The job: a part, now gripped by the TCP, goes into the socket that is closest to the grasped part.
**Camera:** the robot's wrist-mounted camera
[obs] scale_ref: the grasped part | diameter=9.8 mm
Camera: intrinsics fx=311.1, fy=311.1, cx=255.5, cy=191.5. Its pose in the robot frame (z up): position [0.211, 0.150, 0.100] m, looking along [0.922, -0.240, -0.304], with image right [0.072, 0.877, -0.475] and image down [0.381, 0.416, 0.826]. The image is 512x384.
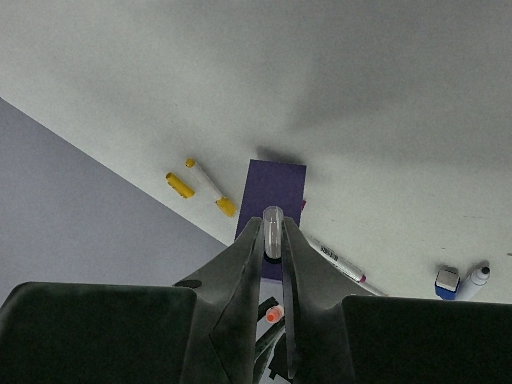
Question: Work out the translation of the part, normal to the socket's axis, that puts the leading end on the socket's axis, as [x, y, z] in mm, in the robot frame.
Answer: [0.0, 0.0, 0.0]
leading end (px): (274,250)
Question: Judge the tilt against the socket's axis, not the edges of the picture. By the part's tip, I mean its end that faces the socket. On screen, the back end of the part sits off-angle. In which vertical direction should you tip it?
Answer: Down
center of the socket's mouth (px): (274,250)
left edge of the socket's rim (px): (261,251)
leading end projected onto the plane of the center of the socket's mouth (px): (274,250)
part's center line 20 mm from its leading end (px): (273,230)
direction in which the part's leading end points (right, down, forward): [0.07, 0.62, 0.78]
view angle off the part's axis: 28°
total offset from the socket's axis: 0.0 mm
